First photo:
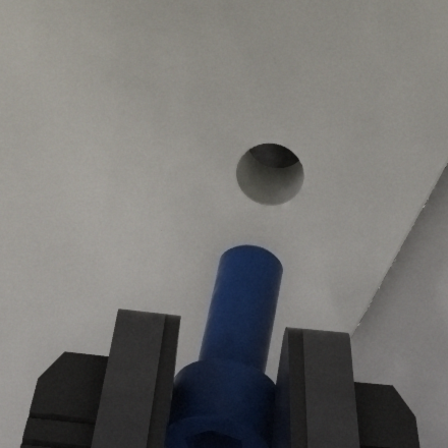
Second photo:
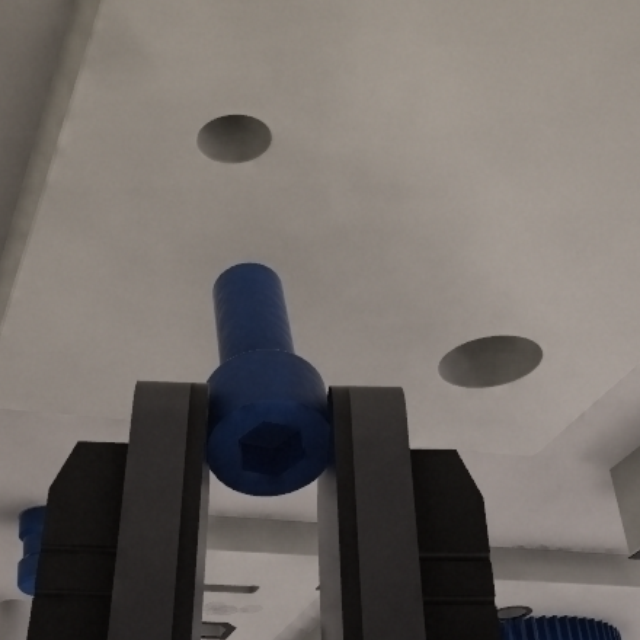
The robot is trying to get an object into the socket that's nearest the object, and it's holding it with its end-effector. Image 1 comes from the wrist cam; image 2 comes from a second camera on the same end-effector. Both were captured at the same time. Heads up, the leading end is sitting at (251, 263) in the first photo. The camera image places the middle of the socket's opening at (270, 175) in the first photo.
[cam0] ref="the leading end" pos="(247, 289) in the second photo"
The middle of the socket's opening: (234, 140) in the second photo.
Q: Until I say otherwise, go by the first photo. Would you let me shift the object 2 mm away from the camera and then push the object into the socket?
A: Not yet. That move goes the wrong way. Tilt the object's tail end 22° towards the camera, pivoting on its leading end. Move the object 2 mm towards the camera. Then slide it straight in.
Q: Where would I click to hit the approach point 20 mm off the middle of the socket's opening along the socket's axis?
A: (256, 241)
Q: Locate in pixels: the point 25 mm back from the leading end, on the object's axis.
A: (218, 436)
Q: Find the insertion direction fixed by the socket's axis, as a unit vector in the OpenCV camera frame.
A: [0.07, -0.40, 0.91]
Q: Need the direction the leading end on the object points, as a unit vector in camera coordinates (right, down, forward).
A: [0.13, -0.72, 0.69]
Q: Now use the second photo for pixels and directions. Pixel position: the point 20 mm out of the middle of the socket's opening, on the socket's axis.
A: (244, 277)
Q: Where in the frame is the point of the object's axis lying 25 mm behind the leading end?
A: (269, 438)
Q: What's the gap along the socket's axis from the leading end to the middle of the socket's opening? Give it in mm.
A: 23 mm
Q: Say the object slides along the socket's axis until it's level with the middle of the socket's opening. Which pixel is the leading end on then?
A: (235, 131)
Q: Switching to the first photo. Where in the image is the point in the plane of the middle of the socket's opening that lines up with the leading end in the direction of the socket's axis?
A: (267, 186)
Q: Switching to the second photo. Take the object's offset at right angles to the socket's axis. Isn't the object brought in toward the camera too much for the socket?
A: Yes
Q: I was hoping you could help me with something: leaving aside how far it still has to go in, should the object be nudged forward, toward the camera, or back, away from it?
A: back
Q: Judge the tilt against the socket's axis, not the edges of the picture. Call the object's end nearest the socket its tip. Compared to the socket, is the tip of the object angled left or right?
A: Left.
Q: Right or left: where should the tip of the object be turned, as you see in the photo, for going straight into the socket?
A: right
